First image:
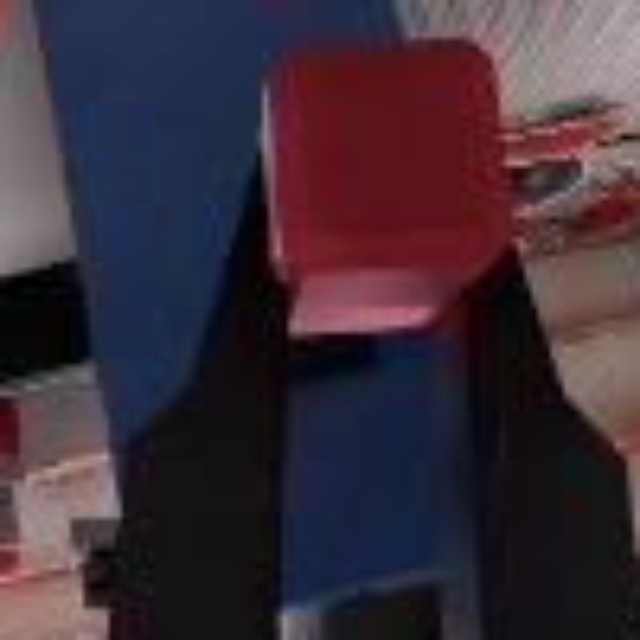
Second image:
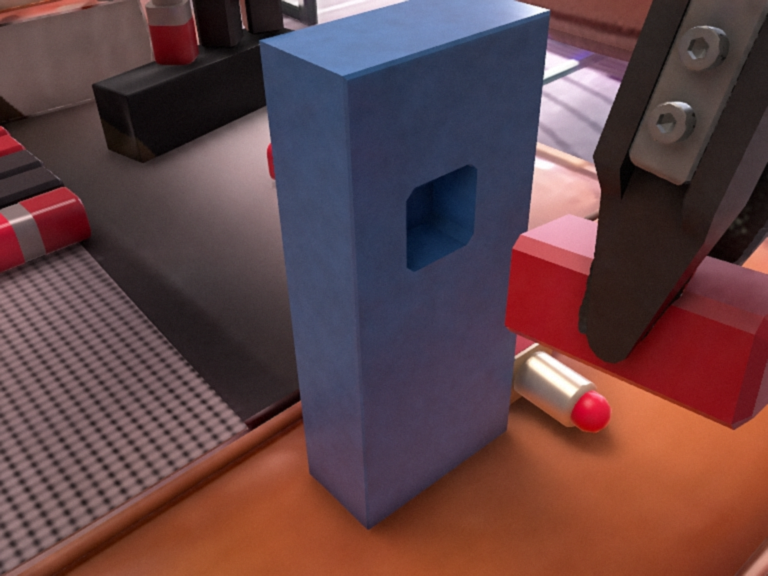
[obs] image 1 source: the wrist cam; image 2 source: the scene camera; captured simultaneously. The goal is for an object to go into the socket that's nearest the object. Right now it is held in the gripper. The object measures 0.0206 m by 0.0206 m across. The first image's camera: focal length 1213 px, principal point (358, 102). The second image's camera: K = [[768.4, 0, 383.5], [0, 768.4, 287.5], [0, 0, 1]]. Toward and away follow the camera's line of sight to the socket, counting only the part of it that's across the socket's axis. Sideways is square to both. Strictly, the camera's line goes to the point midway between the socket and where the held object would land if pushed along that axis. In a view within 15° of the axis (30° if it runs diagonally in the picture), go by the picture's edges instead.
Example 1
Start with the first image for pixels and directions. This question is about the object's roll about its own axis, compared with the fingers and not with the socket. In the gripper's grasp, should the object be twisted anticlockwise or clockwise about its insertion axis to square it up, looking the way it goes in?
Clockwise

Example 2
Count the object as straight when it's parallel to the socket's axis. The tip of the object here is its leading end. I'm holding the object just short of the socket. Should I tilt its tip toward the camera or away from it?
Toward the camera.

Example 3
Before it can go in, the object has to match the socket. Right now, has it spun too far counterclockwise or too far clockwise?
clockwise

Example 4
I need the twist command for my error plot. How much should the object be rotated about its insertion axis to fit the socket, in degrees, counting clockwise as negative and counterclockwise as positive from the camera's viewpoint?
8°

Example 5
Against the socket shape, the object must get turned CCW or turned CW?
CCW
